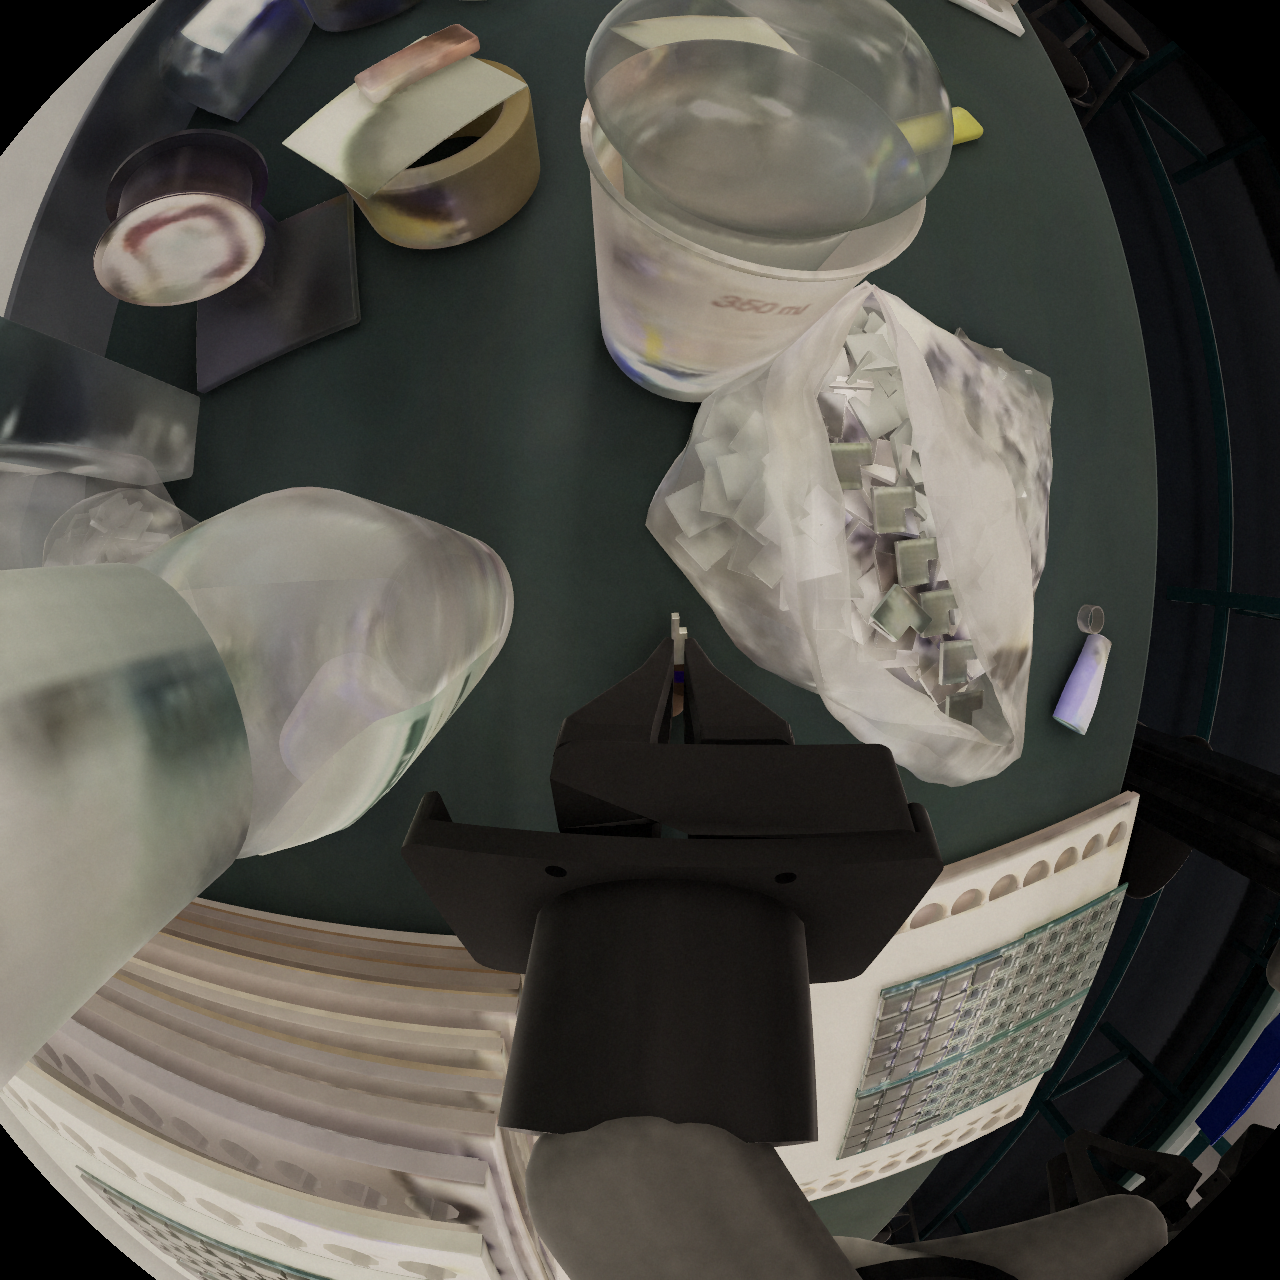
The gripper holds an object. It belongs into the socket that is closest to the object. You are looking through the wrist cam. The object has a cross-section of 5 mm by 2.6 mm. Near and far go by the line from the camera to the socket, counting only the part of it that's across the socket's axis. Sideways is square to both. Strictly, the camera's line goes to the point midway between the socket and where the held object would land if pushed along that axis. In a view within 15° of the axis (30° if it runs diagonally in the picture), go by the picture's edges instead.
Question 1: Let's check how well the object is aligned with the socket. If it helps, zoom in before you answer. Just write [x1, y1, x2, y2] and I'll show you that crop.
[610, 610, 730, 730]
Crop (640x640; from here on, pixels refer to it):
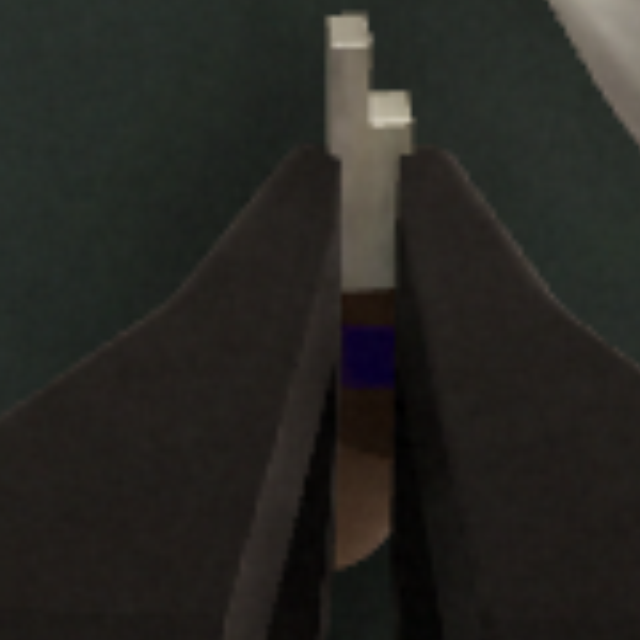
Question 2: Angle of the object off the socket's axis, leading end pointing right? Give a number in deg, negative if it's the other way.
21
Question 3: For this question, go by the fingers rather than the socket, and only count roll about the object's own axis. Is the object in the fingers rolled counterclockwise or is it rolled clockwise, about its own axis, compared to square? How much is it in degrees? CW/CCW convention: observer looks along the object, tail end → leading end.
6° counterclockwise
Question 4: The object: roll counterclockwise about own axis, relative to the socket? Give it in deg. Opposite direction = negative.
3
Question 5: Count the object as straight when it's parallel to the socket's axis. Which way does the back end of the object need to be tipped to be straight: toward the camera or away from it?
The back end needs to be tipped toward the camera.
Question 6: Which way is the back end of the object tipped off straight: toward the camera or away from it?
The back end is tipped away from the camera.
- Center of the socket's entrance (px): (392, 357)
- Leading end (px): (368, 279)
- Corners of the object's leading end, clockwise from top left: (327, 267), (405, 263), (409, 291), (330, 295)
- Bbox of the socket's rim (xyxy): [348, 330, 436, 384]
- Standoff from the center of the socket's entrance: 7 mm
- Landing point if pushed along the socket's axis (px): (349, 312)
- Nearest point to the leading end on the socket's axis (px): (412, 325)
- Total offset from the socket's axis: 4 mm
